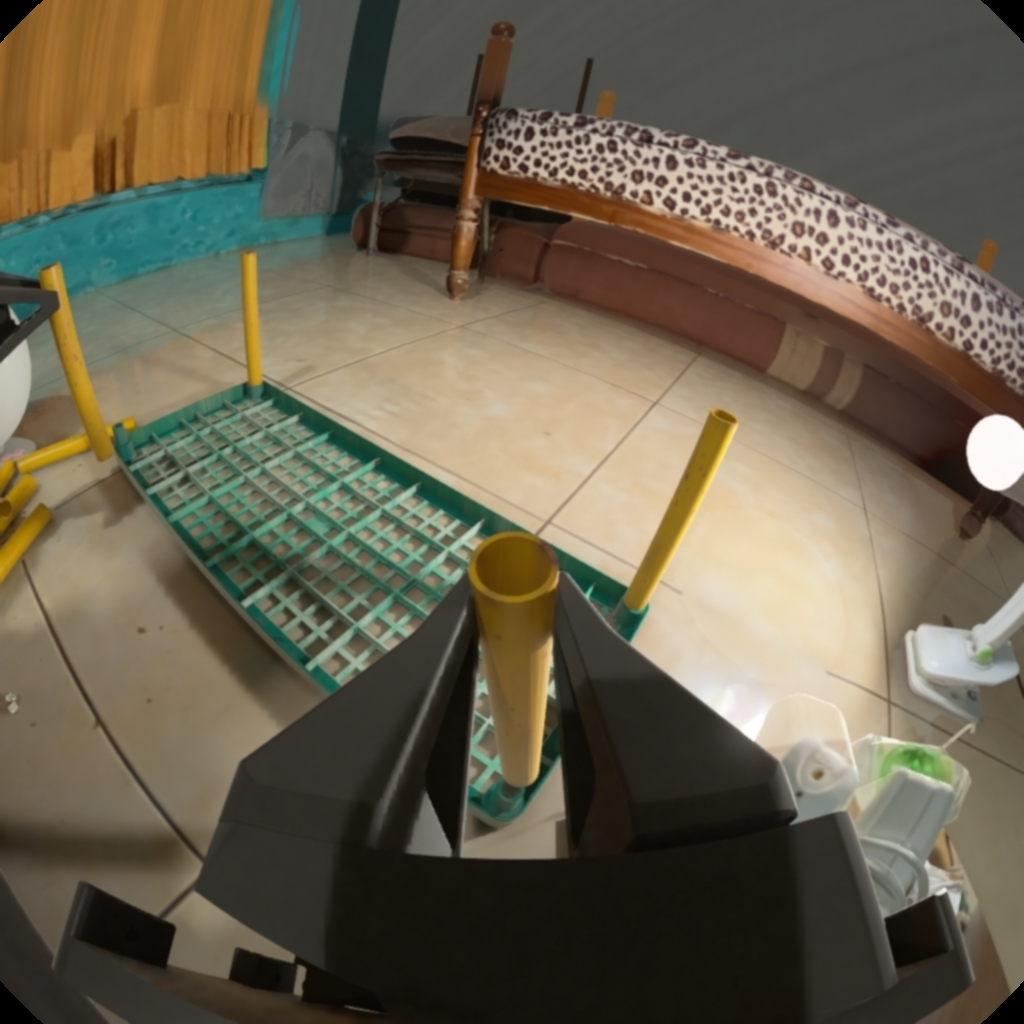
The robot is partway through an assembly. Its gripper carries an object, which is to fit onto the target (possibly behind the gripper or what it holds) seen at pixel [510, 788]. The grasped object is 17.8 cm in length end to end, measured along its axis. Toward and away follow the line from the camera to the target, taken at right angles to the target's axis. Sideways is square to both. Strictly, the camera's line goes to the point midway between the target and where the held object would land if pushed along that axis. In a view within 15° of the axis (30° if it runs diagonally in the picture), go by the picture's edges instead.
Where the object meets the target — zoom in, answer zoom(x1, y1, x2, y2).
zoom(490, 690, 600, 800)
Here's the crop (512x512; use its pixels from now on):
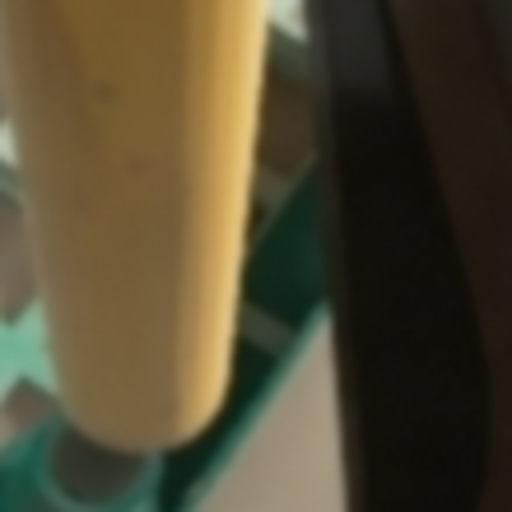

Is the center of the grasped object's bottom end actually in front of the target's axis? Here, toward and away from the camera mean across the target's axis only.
No

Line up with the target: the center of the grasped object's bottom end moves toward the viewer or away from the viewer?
Toward

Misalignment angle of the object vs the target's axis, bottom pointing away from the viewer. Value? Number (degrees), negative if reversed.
10

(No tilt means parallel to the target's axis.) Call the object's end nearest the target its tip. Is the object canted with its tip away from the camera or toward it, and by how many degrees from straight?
Tip away from the camera, 10°
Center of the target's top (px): (96,459)
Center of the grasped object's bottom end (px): (139,373)
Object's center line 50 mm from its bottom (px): (135,249)
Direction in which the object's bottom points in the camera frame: [0.02, 0.71, 0.71]
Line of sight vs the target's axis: 20°
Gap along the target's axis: 11.5 mm
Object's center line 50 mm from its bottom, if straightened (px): (237,206)
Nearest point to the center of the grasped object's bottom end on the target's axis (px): (114,431)
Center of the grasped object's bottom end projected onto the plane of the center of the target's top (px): (121,403)
